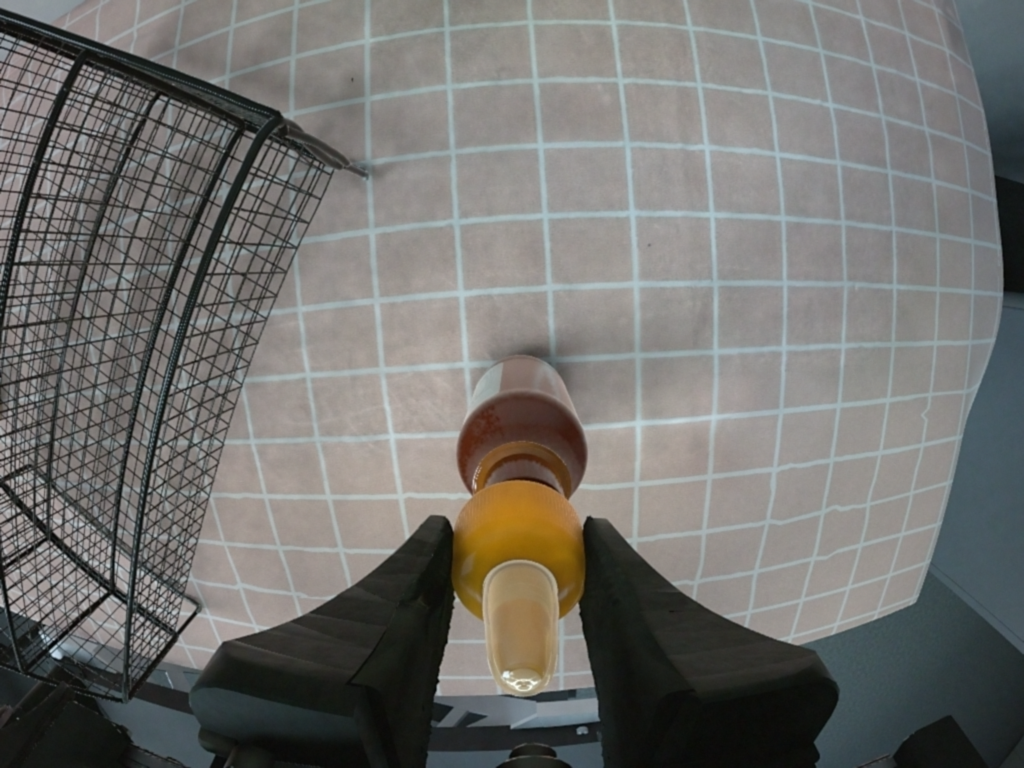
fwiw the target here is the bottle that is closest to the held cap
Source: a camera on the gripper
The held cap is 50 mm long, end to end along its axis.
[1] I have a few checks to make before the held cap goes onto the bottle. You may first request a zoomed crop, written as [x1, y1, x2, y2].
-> [350, 388, 730, 768]
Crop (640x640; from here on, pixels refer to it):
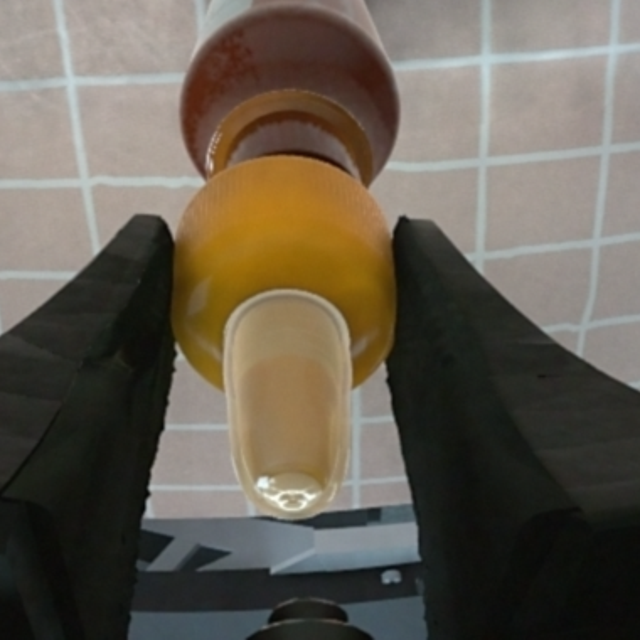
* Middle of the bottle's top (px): (292, 215)
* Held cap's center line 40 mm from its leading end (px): (282, 434)
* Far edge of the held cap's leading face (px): (284, 338)
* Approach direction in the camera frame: [0.01, -0.22, 0.98]
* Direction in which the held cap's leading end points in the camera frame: [0.01, -0.21, 0.98]
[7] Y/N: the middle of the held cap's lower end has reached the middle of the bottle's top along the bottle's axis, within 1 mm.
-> No
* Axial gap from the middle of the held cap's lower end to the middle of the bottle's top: 17 mm
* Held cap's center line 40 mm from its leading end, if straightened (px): (284, 436)
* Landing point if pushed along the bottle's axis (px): (282, 201)
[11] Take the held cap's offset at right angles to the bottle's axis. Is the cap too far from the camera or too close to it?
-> Too close to the camera, by 3 mm.
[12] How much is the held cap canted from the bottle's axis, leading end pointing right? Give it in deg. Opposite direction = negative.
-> 0
